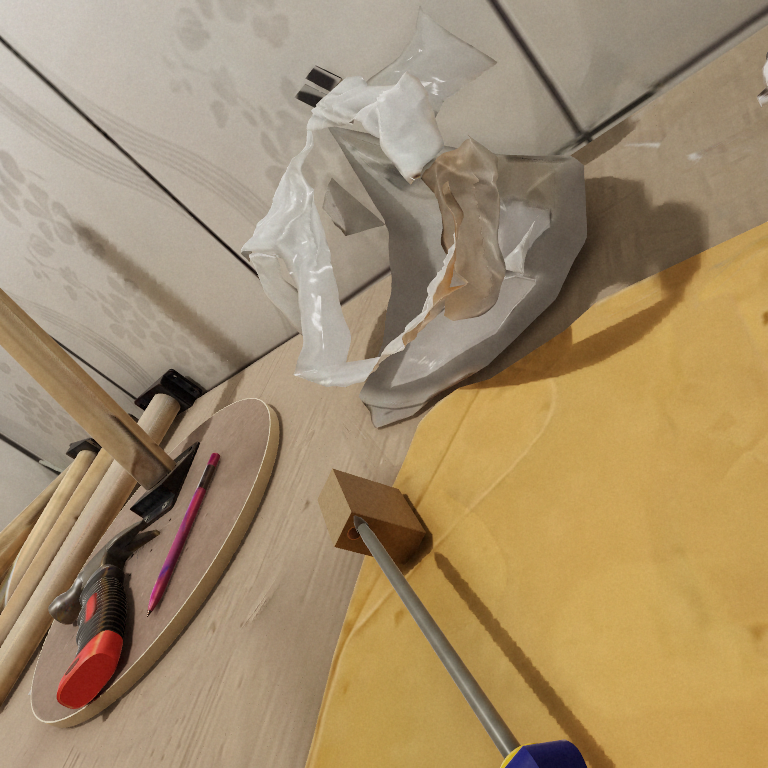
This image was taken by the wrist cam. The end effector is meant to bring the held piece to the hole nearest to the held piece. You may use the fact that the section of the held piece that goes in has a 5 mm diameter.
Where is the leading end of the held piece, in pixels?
[355, 516]

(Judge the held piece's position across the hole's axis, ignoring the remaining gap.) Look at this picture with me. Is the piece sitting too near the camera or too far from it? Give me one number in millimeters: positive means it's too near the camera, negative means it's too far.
+8.9 mm

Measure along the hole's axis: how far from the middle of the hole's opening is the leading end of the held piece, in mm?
2.2 mm

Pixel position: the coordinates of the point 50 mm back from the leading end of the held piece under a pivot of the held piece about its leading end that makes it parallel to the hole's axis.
[390, 596]

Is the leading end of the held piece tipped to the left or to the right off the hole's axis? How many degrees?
Left, 6 degrees

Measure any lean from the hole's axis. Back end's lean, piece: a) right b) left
a

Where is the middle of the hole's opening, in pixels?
[354, 533]

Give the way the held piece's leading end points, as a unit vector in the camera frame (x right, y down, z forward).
[-0.36, -0.28, 0.89]

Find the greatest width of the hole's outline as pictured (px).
14 px

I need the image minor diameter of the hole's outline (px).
11 px

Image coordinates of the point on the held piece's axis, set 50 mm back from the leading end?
[403, 588]

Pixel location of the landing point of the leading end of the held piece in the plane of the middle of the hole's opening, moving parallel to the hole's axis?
[353, 514]

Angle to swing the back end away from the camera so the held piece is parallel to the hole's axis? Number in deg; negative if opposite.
0
